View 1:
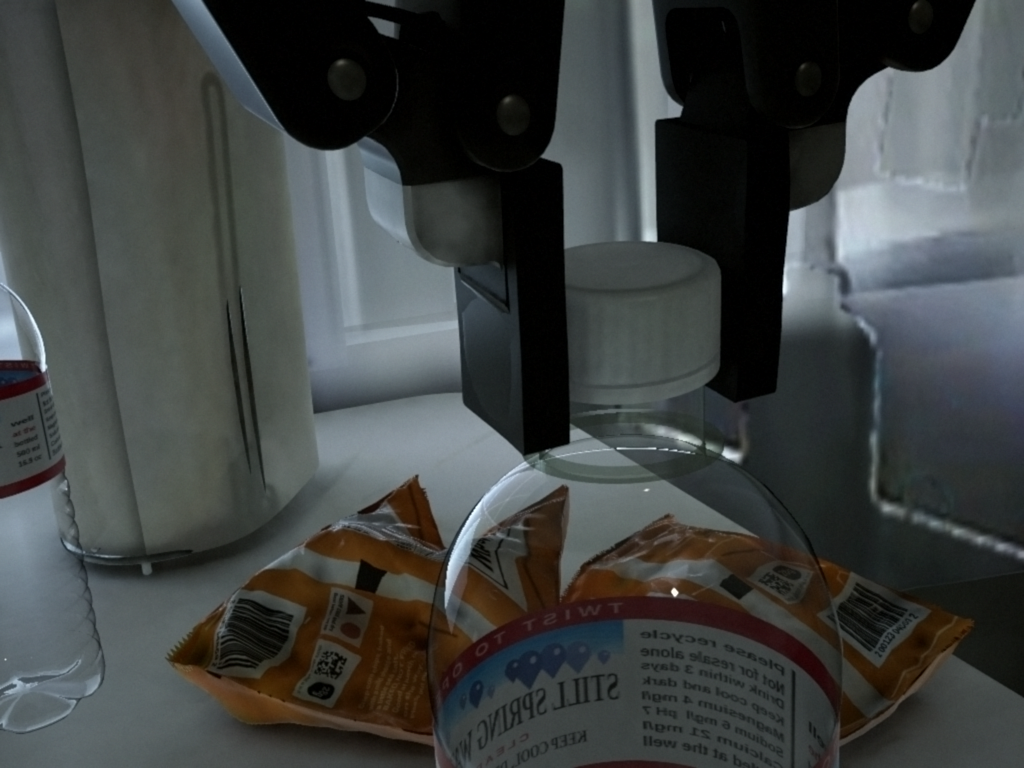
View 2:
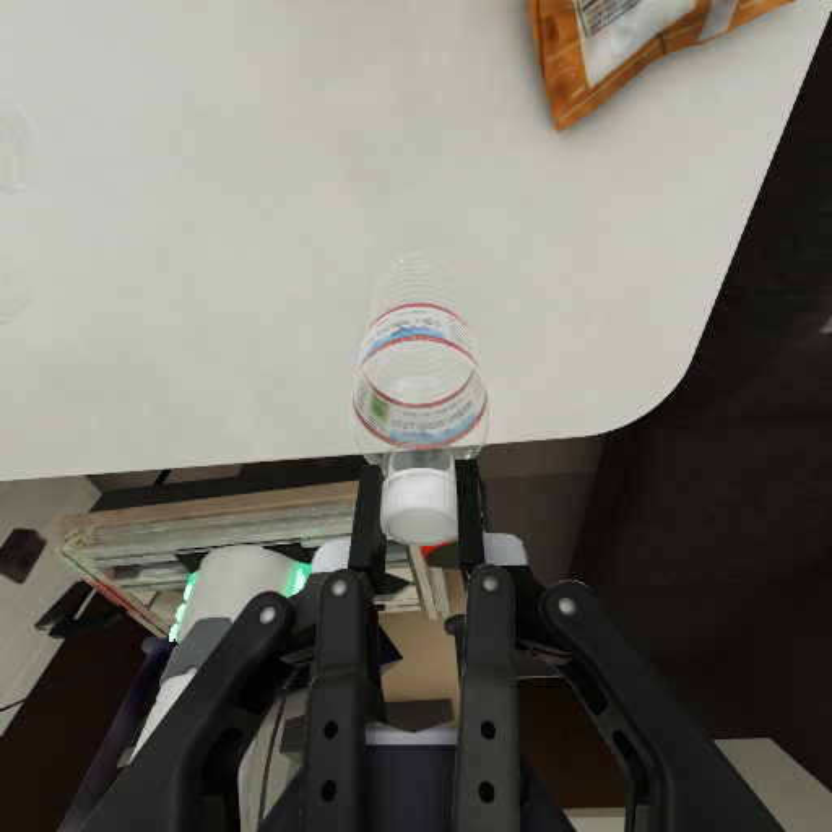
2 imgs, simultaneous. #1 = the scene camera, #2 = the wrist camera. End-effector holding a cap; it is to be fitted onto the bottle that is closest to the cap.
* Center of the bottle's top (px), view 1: (621, 437)
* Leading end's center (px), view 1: (619, 363)
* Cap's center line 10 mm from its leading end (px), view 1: (618, 297)
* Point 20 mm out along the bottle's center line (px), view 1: (616, 303)
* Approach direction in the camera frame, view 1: [0.06, 0.96, 0.28]
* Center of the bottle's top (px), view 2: (421, 467)
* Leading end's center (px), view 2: (421, 491)
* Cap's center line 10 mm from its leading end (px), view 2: (421, 515)
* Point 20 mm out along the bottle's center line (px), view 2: (422, 509)
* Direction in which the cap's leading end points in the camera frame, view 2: [0.02, -0.72, 0.69]
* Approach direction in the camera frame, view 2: [-0.01, -0.63, 0.78]
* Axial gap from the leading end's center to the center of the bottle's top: 0.0113 m
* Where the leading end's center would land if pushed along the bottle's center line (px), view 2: (420, 468)
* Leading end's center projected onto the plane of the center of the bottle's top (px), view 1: (622, 438)
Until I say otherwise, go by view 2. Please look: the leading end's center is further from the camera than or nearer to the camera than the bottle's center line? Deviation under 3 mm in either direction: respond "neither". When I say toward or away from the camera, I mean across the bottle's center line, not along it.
neither
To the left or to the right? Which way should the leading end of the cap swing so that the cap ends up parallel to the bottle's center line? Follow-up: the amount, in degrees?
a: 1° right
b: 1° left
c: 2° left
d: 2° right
c
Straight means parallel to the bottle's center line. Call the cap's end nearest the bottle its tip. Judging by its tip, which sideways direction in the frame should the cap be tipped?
Left
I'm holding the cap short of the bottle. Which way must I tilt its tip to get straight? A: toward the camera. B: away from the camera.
B
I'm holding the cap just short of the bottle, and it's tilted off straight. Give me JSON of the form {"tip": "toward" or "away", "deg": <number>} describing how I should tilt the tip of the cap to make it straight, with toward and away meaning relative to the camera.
{"tip": "away", "deg": 7}
